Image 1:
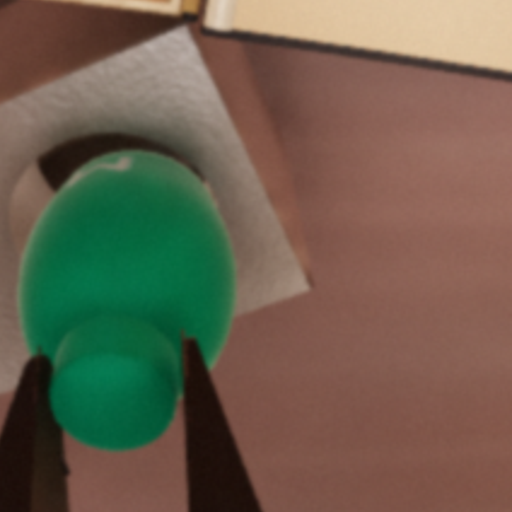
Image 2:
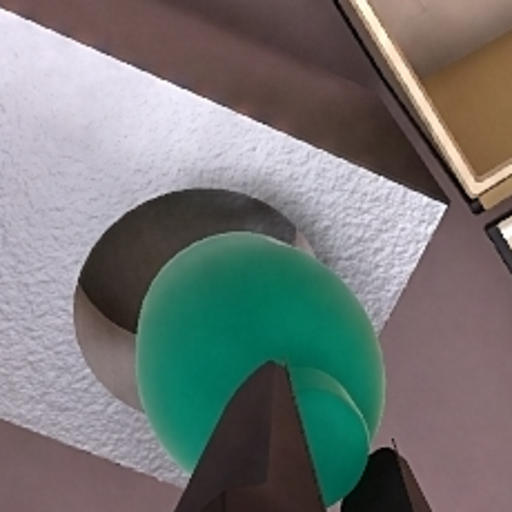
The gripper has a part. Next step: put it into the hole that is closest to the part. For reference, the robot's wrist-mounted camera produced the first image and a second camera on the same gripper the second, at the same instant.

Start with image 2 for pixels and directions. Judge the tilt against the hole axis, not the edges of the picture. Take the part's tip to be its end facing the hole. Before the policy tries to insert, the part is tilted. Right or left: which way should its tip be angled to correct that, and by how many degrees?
Right, 5 degrees
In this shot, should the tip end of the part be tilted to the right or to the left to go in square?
It should be tilted to the right.
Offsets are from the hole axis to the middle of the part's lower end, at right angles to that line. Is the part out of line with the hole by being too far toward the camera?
No
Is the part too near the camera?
No
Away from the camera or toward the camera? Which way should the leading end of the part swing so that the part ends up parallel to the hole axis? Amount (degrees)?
3° toward
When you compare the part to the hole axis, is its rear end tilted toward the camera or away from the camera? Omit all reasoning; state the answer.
toward
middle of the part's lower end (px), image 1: [136, 223]
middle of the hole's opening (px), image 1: [114, 227]
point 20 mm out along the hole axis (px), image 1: [104, 313]
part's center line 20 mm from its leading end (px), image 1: [126, 298]
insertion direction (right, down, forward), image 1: [0.01, -0.45, 0.89]
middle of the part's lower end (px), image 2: [233, 322]
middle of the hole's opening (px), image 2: [200, 307]
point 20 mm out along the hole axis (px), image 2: [216, 377]
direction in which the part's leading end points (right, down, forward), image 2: [-0.22, -0.17, 0.96]
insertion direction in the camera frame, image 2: [-0.15, -0.25, 0.96]
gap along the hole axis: 2.3 mm
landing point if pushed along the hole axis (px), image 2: [231, 315]
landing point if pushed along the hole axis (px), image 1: [136, 214]
